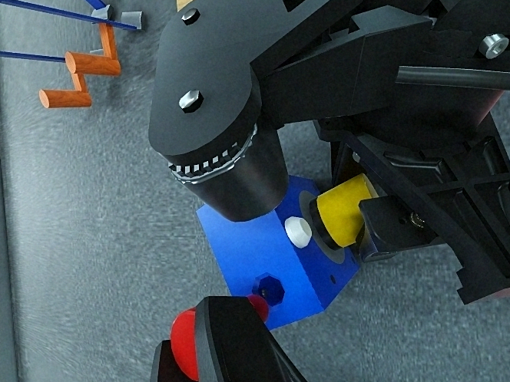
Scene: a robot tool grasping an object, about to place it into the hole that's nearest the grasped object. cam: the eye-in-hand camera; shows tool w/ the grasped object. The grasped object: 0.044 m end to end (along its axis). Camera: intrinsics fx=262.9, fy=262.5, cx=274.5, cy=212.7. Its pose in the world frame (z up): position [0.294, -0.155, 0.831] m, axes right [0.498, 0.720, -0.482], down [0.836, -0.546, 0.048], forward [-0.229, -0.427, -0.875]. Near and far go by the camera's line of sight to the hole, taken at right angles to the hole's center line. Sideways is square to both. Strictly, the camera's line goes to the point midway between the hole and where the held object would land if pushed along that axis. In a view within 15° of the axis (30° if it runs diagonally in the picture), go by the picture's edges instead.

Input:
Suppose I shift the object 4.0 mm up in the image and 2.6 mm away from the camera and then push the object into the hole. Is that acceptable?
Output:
No. Swing the object's rear end 2 deg down in the image, pivoting on its leading end. Then make that move, and slide it straight in.
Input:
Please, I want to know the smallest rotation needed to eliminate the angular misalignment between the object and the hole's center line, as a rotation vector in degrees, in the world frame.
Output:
[-1, 2, 0]
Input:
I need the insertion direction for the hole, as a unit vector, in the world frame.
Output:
[0.00, 0.00, -1.00]
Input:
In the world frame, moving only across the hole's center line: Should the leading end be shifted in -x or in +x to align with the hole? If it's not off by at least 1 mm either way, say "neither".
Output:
-x
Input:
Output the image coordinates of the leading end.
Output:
[259, 307]
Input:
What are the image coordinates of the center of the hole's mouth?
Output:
[268, 292]
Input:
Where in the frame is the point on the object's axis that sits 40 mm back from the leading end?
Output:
[200, 342]
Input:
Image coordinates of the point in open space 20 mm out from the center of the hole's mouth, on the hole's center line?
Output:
[249, 304]
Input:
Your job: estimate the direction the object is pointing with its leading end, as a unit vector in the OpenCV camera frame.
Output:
[0.51, -0.02, 0.86]
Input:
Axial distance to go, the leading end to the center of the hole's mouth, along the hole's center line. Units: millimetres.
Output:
17.7 mm
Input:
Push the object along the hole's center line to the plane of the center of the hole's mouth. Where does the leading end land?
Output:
[275, 296]
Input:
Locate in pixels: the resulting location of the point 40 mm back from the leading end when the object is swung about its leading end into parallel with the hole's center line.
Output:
[202, 345]
